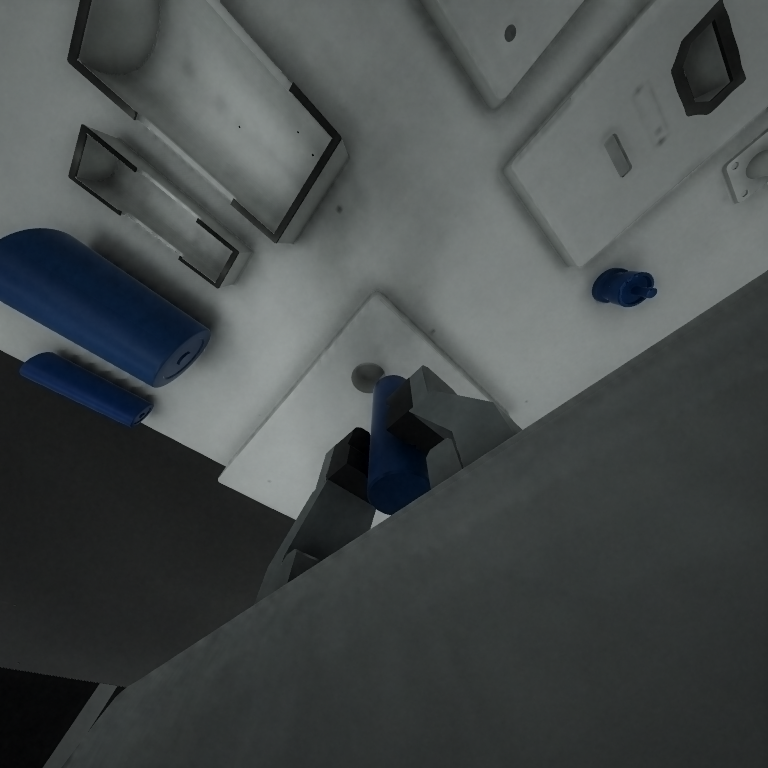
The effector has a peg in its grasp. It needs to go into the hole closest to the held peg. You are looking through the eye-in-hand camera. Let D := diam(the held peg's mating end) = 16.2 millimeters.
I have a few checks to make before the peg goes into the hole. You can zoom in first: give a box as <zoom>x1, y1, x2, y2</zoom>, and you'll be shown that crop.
<zoom>230, 290, 490, 550</zoom>
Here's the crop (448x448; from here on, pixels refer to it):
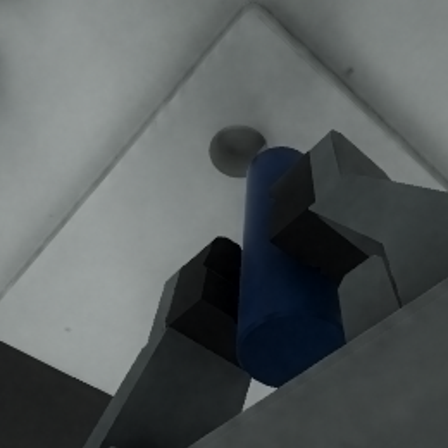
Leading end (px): (280, 176)
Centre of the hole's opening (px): (239, 152)
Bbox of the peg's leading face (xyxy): [246, 145, 314, 204]
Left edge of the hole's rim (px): (209, 152)
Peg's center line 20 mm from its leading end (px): (284, 226)
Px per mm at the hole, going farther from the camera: 3.1
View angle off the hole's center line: 27°
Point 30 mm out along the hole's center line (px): (232, 213)
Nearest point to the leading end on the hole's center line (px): (235, 192)
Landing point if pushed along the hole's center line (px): (277, 138)

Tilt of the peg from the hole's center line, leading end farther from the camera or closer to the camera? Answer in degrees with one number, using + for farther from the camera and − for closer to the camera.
0

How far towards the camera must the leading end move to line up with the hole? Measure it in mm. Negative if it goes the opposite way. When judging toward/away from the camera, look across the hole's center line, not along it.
-4.7

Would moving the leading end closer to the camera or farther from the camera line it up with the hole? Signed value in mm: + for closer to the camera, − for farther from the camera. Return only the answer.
-4.7
